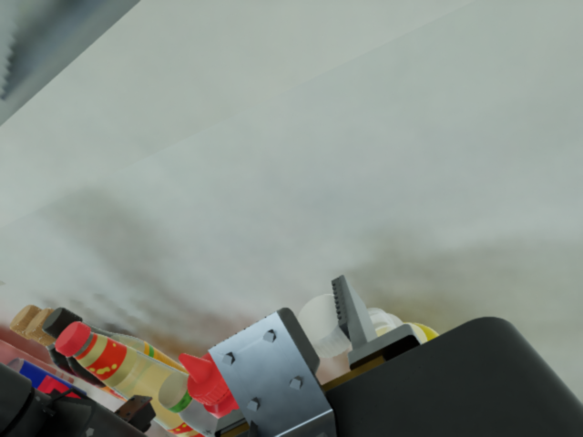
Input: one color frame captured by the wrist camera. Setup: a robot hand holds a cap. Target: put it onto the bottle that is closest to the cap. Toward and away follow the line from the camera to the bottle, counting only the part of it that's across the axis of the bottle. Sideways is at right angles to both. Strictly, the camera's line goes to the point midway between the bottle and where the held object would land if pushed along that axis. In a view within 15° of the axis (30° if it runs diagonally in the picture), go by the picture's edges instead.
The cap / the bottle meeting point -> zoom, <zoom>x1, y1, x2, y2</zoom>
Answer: <zoom>280, 260, 440, 420</zoom>
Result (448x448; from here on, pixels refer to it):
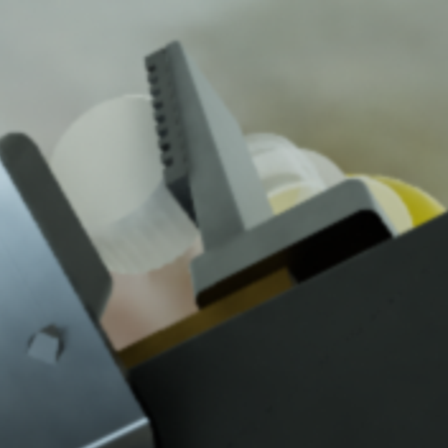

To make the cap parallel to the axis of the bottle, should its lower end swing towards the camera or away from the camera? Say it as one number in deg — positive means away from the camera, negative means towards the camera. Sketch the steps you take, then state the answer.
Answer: If it were straight, the cap would be seen about 42° from end-on
It's seen about 43° from end-on
Its tail end leans 43 - 42 = 1° away from the camera, so its lower end points towards the camera
Final answer: 1

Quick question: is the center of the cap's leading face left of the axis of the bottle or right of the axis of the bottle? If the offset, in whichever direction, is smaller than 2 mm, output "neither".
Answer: left

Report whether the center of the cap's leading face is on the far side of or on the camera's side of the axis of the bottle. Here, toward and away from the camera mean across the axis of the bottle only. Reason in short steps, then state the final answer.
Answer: Lower end at (148, 201), bottle at (249, 186)
Gap along the axis ≈ 20.3 mm
Pushed straight on, it lands at (196, 252)
Its miss has a component of 10.6 px towards the camera
Scale that way ≈ 4.07 px/mm
Offset = 10.6 / 4.07 = 2.6 mm
Final answer: camera's side
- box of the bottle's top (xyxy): [194, 133, 308, 244]
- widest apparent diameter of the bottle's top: 123 px
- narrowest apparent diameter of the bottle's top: 101 px
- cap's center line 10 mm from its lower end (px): (122, 173)
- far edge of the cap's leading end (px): (112, 156)
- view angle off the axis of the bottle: 39 degrees
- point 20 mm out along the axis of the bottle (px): (206, 134)
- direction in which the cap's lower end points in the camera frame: [0.54, 0.66, 0.52]
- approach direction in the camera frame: [0.53, 0.66, 0.53]
